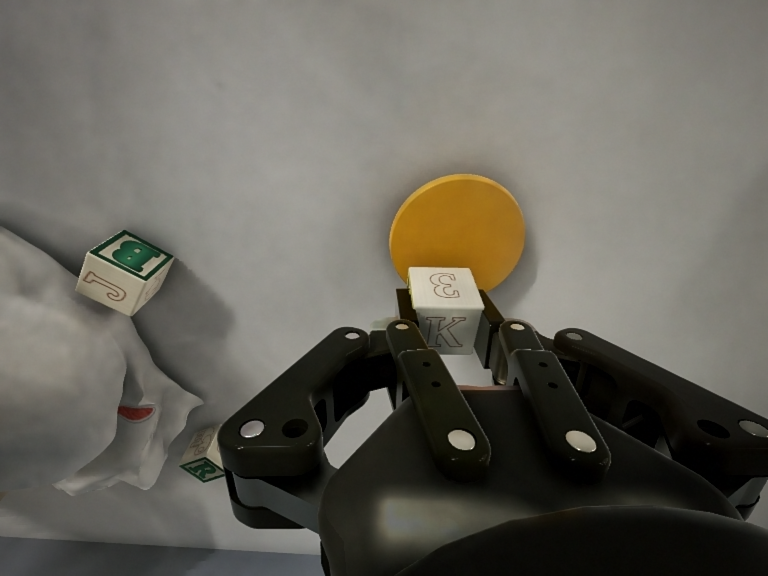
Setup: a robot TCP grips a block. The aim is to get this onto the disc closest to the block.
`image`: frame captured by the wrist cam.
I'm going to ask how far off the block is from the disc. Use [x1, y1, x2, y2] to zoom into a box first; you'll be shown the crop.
[280, 70, 630, 420]
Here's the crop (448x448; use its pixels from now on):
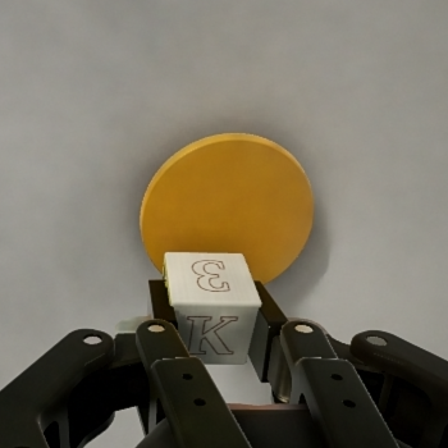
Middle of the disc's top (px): [226, 226]
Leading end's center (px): [199, 282]
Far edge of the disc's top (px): [244, 293]
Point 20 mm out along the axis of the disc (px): [235, 249]
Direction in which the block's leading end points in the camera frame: [-0.02, -0.60, 0.80]
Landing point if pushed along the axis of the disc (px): [194, 259]
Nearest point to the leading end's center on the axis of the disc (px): [235, 247]
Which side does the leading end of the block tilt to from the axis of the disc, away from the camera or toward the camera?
Toward
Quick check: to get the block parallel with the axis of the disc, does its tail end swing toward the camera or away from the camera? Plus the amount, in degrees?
Toward, 5°
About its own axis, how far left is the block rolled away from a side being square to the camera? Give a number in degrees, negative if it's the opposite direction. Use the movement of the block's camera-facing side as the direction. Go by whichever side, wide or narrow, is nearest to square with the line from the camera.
-17
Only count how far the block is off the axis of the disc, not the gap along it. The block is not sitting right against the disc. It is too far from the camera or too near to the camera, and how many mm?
Too far from the camera, by 11 mm.
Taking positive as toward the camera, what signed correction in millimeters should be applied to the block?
+11 mm
